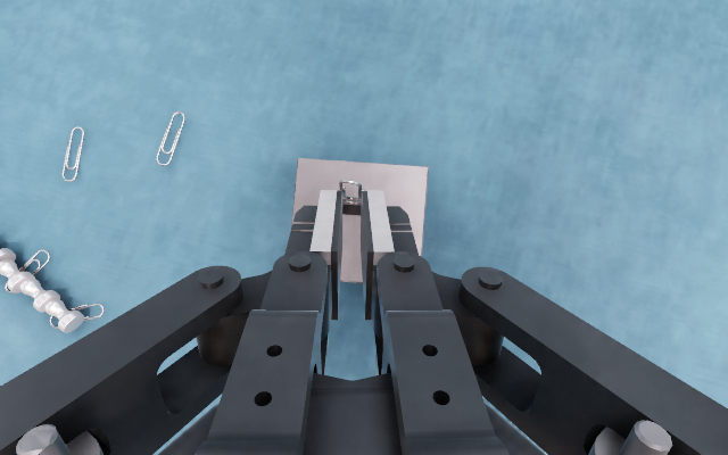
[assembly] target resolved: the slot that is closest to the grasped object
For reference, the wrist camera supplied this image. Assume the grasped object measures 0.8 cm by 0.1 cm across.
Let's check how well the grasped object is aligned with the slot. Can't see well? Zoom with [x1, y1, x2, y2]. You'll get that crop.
[310, 140, 430, 260]
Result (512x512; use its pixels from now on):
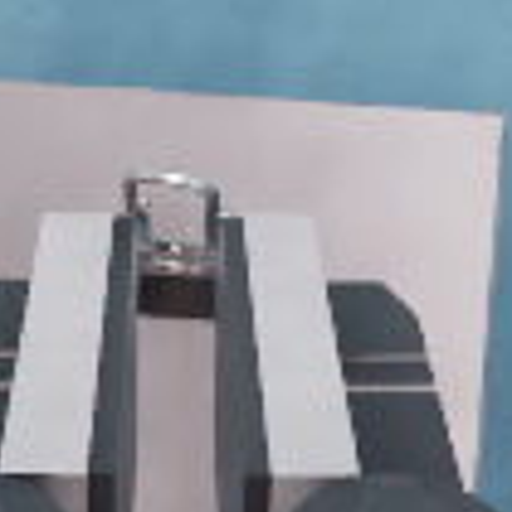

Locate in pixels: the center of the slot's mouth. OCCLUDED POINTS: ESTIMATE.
x=184, y=286

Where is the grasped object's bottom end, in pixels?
x=176, y=266

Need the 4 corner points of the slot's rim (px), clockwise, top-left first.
x=116, y=249, x=258, y=259, x=252, y=324, x=110, y=313

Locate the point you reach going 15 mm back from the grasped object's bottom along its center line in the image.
x=175, y=223

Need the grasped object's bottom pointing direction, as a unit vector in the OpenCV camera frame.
[-0.03, 0.16, 0.99]

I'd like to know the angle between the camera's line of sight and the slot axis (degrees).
8

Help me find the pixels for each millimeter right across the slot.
11.1

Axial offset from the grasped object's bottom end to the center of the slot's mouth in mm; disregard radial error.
Can't tell exactly from nearly end-on: roughly 7 to 24 mm. A look from the side would settle it.

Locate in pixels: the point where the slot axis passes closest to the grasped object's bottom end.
x=170, y=269

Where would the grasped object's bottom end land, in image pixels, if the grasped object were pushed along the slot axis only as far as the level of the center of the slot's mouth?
x=189, y=284

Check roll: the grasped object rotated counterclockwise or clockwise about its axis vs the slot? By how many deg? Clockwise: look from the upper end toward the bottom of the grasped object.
6° clockwise

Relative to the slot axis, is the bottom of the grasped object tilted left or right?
Left

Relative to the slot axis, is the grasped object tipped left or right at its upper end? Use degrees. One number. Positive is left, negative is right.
-5

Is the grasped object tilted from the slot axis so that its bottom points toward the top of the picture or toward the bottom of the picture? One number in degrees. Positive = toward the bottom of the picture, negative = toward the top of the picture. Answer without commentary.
+5

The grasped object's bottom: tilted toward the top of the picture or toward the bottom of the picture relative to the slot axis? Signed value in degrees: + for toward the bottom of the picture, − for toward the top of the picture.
+5

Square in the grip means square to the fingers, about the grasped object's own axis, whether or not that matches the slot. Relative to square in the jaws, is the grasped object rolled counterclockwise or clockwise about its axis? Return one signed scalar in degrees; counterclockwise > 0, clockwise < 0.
-10

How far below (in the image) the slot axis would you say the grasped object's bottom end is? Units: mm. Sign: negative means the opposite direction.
0

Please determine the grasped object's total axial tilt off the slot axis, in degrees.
8
